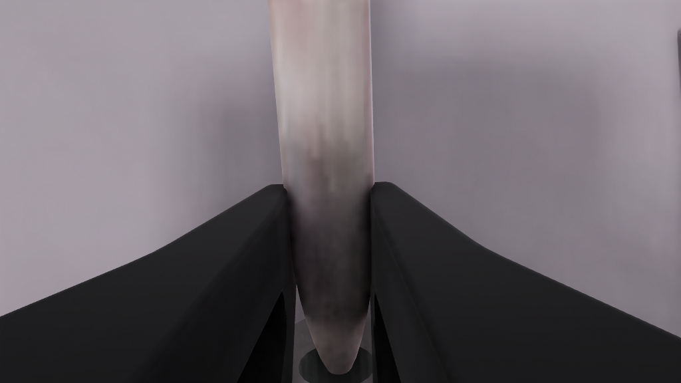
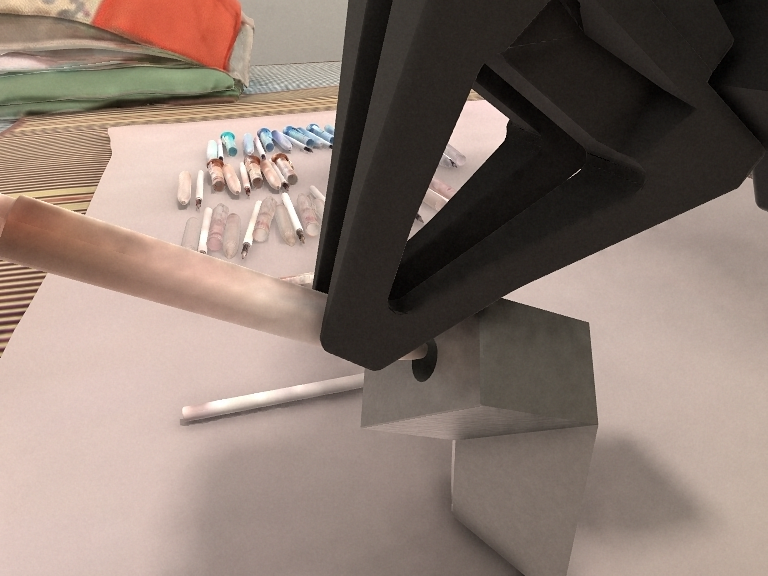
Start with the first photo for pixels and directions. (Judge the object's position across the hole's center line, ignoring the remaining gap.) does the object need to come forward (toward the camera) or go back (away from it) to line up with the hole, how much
back, 1.7 mm
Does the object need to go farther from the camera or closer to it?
Farther from the camera, by 1.7 mm.
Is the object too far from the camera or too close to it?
Too close to the camera, by 1.7 mm.
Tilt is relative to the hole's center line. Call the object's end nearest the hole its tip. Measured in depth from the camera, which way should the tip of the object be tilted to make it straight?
Toward the camera
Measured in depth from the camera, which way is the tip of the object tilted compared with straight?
Away from the camera
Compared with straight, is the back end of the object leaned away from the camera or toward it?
Toward the camera
